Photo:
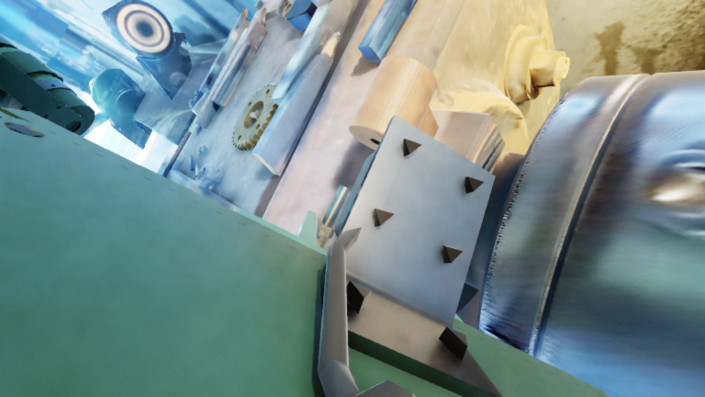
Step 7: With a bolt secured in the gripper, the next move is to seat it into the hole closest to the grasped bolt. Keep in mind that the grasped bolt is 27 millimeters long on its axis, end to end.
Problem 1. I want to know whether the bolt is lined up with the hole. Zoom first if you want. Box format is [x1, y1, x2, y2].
[270, 90, 420, 240]
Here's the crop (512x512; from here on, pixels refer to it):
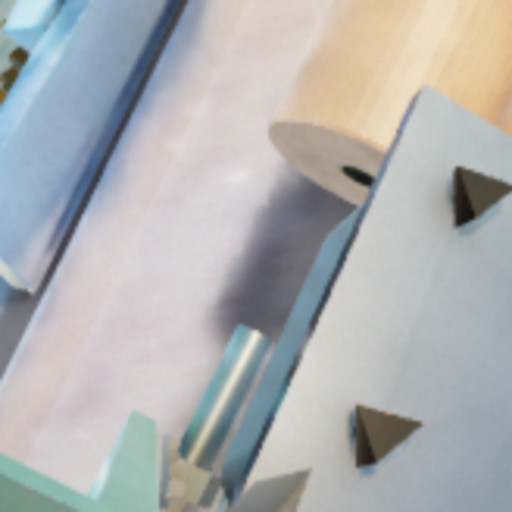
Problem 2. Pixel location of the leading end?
[255, 332]
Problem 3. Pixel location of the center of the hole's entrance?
[361, 177]
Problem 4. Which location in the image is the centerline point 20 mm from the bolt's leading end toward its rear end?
[197, 451]
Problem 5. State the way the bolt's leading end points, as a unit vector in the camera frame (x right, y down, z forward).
[0.44, -0.90, 0.09]
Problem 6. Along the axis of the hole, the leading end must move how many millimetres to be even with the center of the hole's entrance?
27.5 mm
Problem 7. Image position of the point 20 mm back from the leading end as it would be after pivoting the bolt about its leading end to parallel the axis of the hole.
[197, 451]
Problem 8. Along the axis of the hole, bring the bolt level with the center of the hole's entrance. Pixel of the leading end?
[333, 174]
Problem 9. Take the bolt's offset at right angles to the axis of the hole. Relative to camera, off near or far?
Far
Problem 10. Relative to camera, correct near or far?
Near
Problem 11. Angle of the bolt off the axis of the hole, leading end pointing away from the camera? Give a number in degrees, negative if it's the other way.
0
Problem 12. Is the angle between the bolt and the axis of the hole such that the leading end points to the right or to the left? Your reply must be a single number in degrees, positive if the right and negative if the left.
0
